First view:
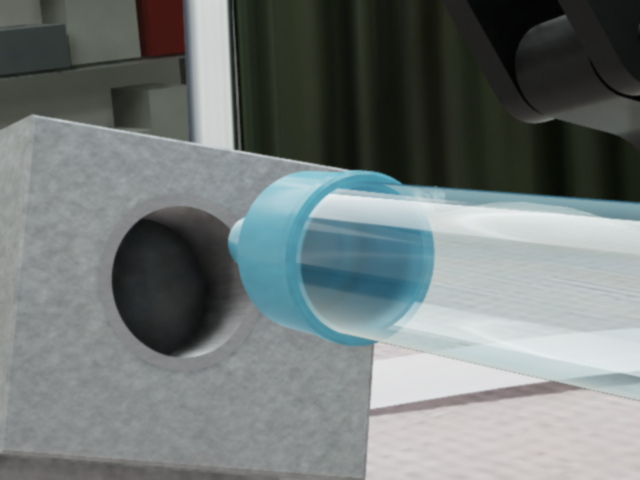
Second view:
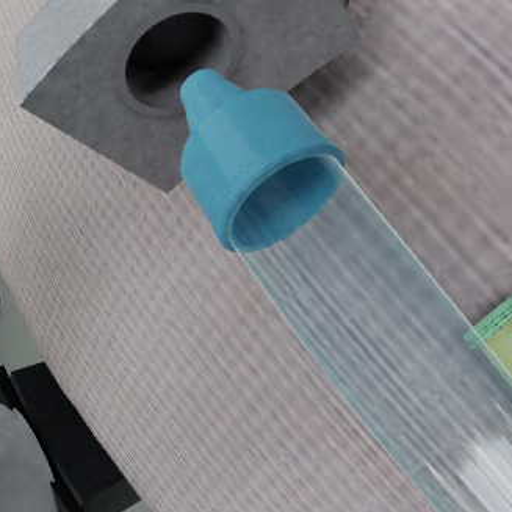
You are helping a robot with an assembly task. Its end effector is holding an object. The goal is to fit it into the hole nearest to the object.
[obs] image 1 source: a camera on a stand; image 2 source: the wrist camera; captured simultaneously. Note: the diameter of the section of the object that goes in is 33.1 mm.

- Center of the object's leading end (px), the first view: [249, 241]
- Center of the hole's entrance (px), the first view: [183, 281]
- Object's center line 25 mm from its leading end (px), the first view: [305, 250]
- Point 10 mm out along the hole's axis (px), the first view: [200, 278]
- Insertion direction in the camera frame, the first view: [-0.47, 0.10, 0.87]
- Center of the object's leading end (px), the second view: [198, 84]
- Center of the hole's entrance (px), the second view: [179, 62]
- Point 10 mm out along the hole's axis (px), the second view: [187, 78]
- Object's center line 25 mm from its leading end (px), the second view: [238, 140]
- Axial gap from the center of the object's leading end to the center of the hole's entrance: 26 mm
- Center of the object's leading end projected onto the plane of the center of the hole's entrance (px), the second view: [176, 41]
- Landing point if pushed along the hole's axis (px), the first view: [200, 252]
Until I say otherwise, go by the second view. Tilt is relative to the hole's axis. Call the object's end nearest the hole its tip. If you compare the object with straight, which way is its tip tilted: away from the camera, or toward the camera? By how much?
Toward the camera, 8 degrees
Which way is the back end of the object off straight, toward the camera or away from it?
Away from the camera, by 8°.
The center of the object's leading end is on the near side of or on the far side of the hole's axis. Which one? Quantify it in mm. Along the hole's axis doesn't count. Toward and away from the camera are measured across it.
8 mm to the near side
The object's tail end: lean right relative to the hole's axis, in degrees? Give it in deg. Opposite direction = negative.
6
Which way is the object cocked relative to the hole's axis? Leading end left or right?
Left
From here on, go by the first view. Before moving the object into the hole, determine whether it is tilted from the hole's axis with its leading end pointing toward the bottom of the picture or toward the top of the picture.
Up
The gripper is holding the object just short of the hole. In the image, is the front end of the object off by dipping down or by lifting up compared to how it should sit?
up
